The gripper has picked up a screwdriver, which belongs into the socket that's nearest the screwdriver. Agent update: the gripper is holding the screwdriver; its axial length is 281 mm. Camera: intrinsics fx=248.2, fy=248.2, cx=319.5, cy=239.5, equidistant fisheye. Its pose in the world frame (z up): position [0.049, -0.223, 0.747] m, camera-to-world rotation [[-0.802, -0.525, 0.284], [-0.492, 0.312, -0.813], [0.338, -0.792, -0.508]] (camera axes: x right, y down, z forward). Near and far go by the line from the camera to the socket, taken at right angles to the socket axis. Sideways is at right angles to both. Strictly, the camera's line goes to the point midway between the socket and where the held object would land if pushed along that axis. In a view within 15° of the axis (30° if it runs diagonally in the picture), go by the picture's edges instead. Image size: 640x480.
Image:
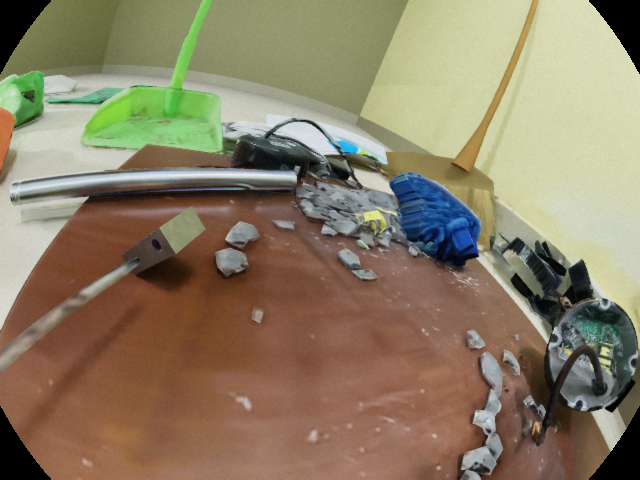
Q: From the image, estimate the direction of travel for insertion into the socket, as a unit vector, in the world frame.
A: [0.34, -0.94, 0.00]

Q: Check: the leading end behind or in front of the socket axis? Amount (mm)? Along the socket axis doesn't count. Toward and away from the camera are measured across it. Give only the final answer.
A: 4.3 mm in front

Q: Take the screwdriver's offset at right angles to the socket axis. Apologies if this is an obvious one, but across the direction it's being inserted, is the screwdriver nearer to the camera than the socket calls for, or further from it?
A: nearer

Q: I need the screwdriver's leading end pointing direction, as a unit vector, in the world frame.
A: [0.32, -0.94, -0.09]

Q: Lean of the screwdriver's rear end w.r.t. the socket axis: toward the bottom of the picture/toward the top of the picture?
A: up

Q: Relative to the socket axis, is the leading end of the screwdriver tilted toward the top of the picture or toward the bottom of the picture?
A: down

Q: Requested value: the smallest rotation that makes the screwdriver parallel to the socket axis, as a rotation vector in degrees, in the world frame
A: [-5, -2, 1]

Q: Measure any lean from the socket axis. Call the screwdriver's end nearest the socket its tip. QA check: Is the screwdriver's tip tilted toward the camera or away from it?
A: The tip is tilted 3° away from the camera.

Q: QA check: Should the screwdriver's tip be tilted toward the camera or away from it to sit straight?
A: The tip should be tilted 3° toward the camera.

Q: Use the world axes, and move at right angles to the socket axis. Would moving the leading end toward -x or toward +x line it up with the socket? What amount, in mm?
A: 2.9 mm +x

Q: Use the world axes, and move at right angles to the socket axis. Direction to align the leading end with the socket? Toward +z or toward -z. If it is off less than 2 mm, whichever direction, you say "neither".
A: -z
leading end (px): [138, 260]
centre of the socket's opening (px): [156, 245]
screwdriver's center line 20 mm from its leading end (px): [110, 280]
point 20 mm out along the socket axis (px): [132, 264]
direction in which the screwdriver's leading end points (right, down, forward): [0.18, -0.39, 0.90]

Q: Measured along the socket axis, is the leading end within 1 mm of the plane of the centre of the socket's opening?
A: no
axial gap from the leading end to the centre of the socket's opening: 17.5 mm
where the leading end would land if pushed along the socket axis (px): [160, 243]
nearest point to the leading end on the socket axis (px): [135, 262]
